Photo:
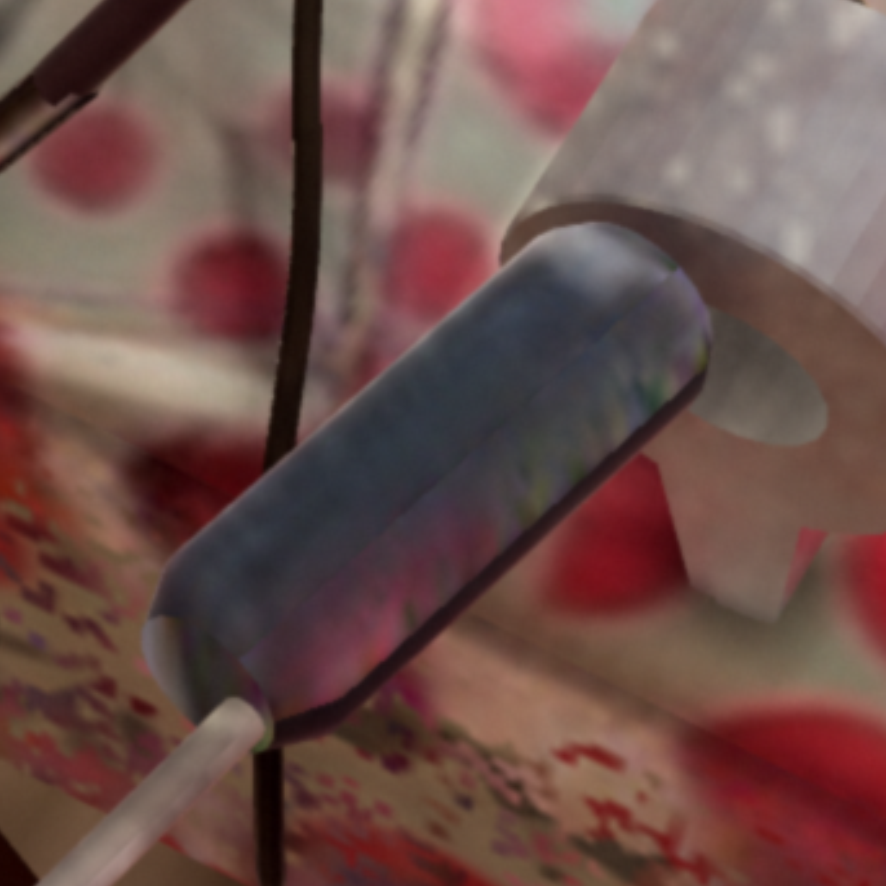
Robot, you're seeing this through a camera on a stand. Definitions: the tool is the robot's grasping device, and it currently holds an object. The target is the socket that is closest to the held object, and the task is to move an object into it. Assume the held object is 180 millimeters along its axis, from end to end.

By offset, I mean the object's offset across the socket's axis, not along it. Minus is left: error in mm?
-10.6 mm

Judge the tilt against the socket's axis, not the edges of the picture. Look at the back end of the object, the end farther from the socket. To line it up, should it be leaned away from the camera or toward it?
Away

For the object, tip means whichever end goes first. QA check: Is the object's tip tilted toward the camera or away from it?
The tip is tilted 5° away from the camera.

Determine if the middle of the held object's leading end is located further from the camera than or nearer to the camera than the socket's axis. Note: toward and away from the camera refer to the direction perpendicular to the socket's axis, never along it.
nearer

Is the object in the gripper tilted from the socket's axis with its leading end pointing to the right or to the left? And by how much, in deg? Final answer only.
right, 13 deg

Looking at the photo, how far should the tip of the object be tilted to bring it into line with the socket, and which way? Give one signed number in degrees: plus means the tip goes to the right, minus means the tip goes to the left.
-13°

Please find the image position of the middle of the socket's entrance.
(724, 371)

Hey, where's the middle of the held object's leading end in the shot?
(647, 291)

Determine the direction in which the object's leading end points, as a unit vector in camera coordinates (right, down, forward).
[0.62, -0.58, 0.53]

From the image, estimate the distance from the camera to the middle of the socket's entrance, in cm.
60.9 cm

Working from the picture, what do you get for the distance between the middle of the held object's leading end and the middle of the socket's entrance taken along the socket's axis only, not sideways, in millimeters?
5.0 mm

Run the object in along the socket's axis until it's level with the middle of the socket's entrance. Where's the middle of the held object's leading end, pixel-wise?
(671, 253)

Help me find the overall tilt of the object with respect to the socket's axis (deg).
14 deg
